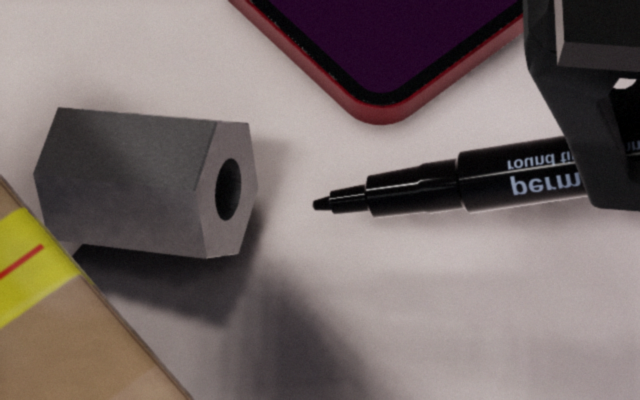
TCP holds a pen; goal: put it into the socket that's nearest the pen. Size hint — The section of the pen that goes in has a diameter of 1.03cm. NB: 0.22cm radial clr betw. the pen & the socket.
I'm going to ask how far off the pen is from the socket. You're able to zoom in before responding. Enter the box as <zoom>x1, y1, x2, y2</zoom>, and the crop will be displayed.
<zoom>160, 80, 450, 370</zoom>
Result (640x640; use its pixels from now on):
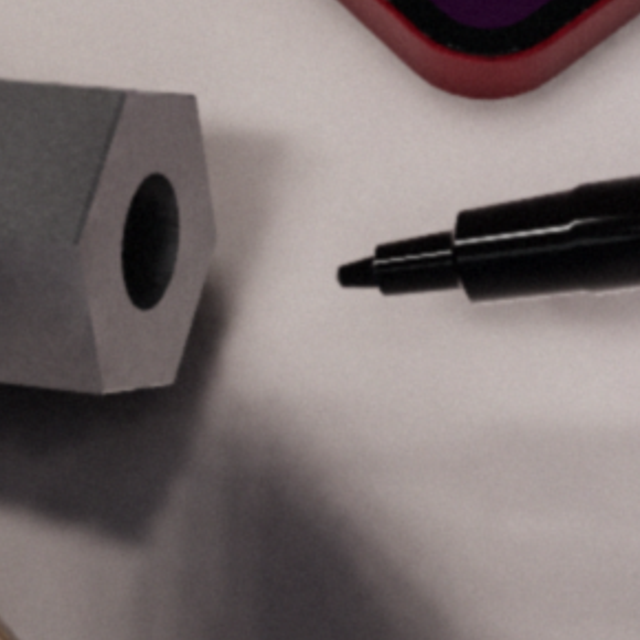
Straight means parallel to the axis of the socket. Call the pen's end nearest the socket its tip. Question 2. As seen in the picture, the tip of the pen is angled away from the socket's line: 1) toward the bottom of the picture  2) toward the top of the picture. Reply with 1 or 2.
1
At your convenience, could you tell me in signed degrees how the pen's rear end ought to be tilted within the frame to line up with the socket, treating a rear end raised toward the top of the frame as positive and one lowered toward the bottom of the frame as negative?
-14°
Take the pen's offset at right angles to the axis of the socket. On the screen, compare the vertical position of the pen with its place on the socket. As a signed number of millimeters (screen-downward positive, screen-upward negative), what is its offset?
+2 mm
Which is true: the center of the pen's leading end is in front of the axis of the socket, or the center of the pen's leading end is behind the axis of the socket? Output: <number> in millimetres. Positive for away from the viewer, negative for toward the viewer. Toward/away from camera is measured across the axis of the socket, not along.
+3
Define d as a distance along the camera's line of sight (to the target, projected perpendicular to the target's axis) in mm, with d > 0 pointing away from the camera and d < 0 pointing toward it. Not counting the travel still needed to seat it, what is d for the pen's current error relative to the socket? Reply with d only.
3
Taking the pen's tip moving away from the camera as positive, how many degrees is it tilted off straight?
-4°
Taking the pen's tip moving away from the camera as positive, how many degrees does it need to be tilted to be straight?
4°
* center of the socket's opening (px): (151, 241)
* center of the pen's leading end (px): (332, 278)
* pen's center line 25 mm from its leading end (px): (561, 243)
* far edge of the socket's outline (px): (178, 244)
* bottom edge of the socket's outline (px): (143, 310)
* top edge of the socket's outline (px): (158, 172)
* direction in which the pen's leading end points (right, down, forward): [-0.95, 0.15, 0.28]
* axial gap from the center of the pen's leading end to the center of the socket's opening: 20 mm
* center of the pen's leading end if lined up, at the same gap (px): (324, 259)
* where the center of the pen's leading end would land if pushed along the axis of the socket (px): (160, 260)
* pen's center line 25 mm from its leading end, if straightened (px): (558, 302)
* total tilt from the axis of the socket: 15°
